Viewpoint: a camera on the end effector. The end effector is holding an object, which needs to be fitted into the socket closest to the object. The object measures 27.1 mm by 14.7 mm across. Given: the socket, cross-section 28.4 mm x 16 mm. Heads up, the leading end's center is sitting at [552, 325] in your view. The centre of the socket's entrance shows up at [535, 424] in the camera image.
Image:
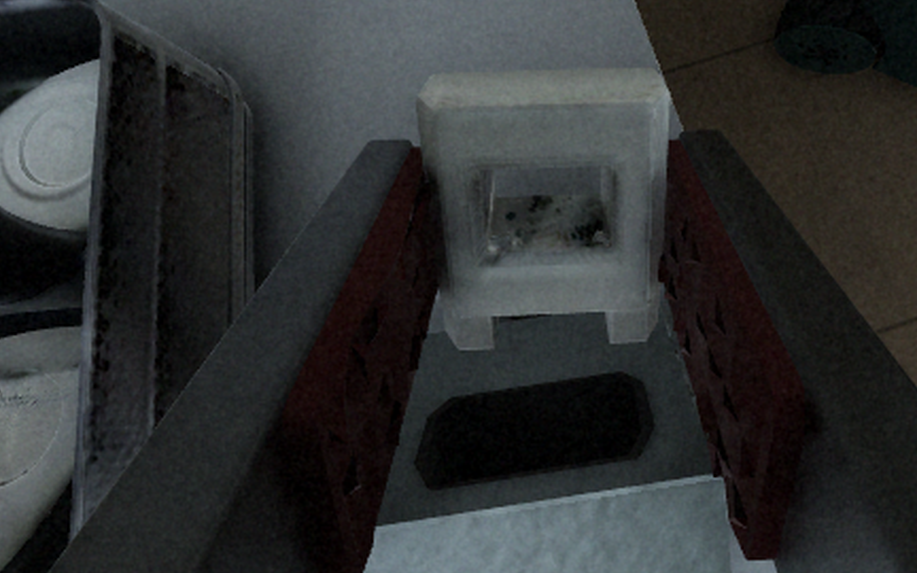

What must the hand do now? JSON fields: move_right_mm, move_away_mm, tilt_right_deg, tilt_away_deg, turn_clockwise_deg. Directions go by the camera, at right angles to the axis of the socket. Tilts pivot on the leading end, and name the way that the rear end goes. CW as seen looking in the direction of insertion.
{"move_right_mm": -4.5, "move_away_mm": -1.2, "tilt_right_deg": -6, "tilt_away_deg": 9, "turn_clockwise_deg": -1}
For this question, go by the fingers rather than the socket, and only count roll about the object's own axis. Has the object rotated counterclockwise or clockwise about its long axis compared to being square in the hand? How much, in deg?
0°
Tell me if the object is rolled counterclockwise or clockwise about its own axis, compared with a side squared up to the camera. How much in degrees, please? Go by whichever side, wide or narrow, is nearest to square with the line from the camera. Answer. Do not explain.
clockwise, 1°
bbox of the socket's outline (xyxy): [426, 376, 643, 483]
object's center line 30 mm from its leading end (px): [543, 109]
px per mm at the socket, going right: 7.5
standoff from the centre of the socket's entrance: 0.013 m
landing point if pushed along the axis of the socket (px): [567, 411]
